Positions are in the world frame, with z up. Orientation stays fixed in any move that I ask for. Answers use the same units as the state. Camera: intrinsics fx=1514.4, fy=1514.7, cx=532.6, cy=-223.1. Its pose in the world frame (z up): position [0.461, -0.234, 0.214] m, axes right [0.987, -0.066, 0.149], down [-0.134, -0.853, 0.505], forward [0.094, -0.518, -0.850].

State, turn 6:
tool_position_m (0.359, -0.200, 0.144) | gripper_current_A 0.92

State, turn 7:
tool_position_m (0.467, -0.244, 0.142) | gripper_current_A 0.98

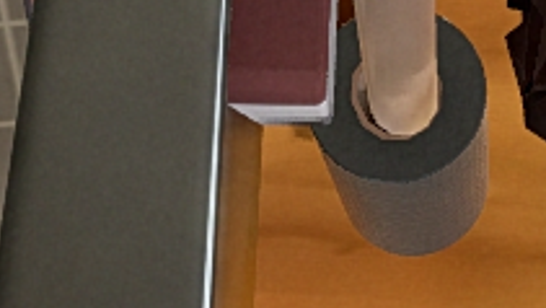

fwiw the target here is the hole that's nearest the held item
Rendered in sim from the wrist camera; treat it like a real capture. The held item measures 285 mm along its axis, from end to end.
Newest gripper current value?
0.98 A
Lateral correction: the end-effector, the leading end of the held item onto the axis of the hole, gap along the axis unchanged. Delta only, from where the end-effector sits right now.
(-0.001, 0.005, -0.008)
